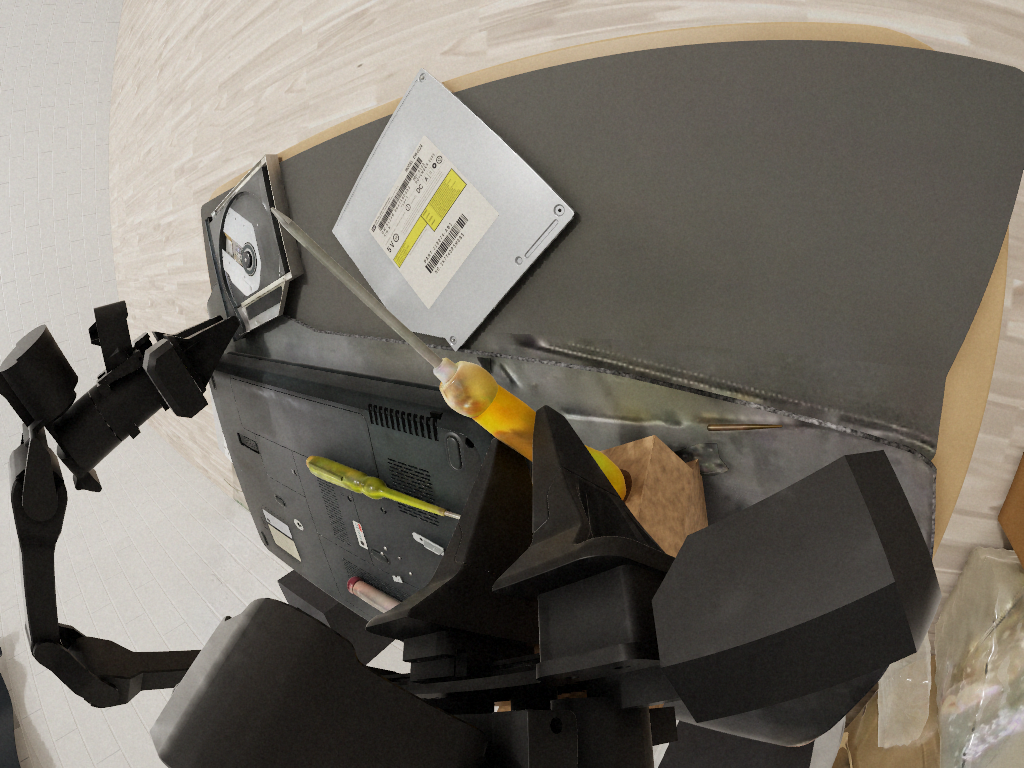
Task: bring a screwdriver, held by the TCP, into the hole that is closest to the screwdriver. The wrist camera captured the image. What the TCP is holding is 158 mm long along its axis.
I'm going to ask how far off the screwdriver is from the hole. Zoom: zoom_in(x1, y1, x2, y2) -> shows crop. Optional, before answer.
zoom_in(460, 350, 690, 580)
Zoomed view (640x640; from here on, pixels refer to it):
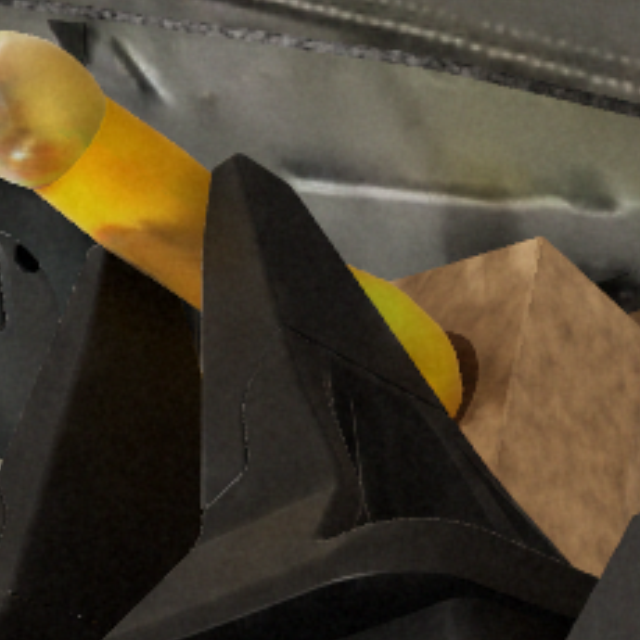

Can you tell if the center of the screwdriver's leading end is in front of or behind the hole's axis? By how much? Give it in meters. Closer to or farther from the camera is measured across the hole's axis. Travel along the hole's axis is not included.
0.0068 m in front

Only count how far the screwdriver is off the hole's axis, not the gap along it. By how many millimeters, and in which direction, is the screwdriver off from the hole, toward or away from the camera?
6.8 mm toward the camera
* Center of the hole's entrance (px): (415, 397)
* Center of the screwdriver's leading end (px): (430, 408)
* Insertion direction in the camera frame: [0.73, 0.58, 0.35]
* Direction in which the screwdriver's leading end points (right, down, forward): [0.73, 0.59, 0.35]
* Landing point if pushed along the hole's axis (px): (438, 415)
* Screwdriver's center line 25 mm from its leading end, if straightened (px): (310, 320)
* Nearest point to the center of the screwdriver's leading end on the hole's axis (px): (406, 391)
